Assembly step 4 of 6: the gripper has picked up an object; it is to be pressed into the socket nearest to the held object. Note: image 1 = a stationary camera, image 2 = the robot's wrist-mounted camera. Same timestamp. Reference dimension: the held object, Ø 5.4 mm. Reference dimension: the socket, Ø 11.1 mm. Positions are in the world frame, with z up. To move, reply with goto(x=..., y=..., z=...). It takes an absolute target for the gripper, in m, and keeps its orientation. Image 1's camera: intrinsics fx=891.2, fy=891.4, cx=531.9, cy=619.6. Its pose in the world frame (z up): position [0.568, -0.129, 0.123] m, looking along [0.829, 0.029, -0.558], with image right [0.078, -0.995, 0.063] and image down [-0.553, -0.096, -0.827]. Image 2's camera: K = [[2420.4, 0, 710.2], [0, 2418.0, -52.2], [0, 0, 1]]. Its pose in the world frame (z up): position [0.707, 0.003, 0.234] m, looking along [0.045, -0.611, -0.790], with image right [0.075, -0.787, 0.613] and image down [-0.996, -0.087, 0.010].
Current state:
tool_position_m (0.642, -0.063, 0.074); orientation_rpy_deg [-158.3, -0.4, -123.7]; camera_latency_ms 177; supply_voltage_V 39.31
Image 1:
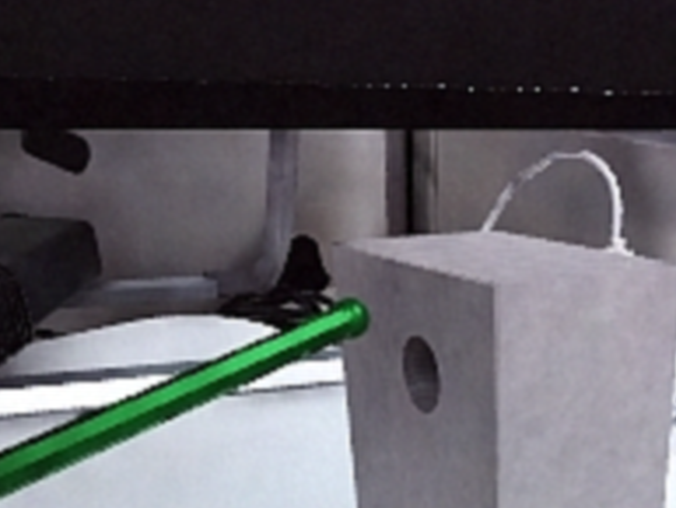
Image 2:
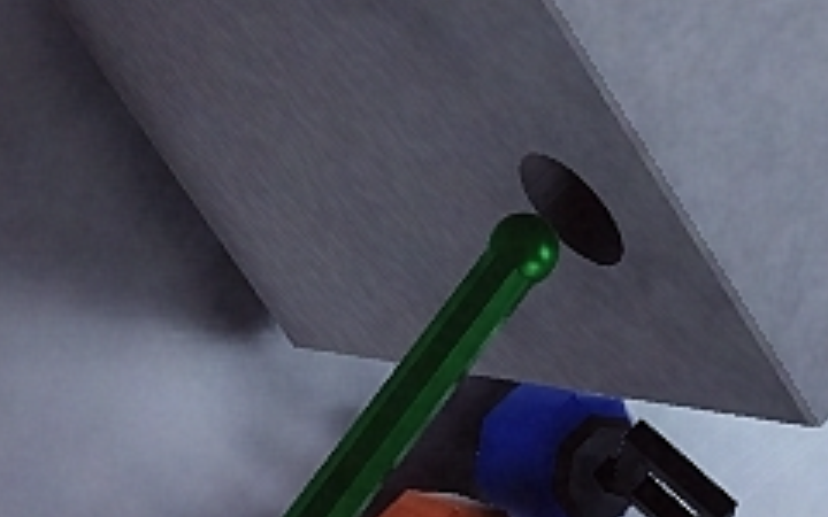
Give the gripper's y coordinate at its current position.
-0.063 m

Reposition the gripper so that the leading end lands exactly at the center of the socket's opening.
goto(x=0.642, y=-0.071, z=0.066)
